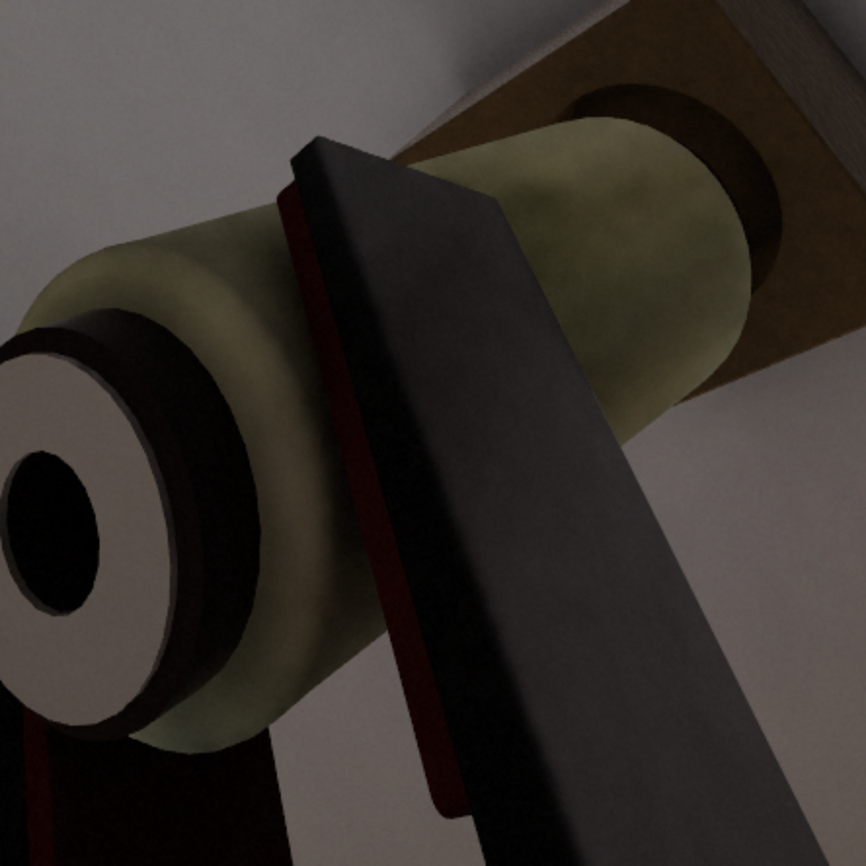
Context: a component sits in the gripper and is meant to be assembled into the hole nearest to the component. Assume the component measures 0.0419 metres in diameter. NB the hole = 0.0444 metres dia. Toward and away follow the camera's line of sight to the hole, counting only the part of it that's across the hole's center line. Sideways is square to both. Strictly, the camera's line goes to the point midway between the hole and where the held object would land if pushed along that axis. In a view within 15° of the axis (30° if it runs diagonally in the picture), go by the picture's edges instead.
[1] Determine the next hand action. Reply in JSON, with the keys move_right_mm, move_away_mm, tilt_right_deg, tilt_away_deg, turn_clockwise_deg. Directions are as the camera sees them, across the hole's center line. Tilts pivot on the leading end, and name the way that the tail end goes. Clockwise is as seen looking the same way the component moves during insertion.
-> {"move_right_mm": -0.4, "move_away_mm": 4.0, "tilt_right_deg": 11, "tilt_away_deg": 12, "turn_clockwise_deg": 0}
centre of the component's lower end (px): [627, 246]
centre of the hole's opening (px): [651, 201]
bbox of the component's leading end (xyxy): [517, 123, 752, 375]
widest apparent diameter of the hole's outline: 265 px
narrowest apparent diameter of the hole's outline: 213 px
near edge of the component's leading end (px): [691, 149]
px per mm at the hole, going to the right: 6.0
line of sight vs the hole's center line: 29.4°
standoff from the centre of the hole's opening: 23.8 mm
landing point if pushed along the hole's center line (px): [663, 186]
